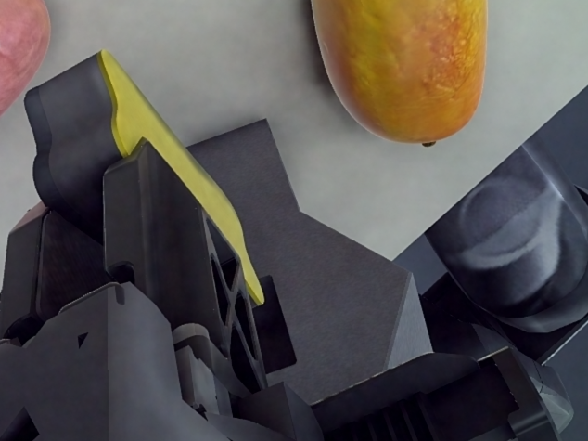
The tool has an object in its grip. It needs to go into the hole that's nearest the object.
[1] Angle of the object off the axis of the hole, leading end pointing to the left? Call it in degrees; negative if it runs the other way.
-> -11
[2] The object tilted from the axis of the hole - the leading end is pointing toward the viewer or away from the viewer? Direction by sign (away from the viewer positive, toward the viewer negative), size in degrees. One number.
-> 11
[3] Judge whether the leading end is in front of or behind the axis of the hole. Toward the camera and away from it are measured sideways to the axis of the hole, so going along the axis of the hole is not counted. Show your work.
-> Leading end at [218, 273], hole at [246, 328]
Gap along the axis ≈ 28.3 mm
Pushed straight in, it lands at [250, 340]
Its miss has a component of 12.8 px toward the viewer
Scale that way ≈ 2.58 px/mm
Offset = 12.8 / 2.58 = 5.0 mm
Answer: in front
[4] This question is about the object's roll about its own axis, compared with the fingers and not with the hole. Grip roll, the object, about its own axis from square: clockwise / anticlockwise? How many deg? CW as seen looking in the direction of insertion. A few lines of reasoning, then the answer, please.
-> Across its leading end, its midline runs from [185, 290] to [251, 256]
Square in the fingers, that would run from [185, 289] to [251, 257]
So it's rolled about 1° anticlockwise
Answer: anticlockwise, 1°
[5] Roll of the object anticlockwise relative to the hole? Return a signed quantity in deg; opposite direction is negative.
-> 1
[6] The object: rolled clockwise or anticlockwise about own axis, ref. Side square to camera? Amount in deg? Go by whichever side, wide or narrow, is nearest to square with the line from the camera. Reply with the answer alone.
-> clockwise, 21°
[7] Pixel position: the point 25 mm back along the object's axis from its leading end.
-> [173, 226]
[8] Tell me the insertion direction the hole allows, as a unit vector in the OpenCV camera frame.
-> [0.30, 0.73, 0.61]
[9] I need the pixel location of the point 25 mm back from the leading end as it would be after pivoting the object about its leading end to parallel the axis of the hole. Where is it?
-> [185, 204]
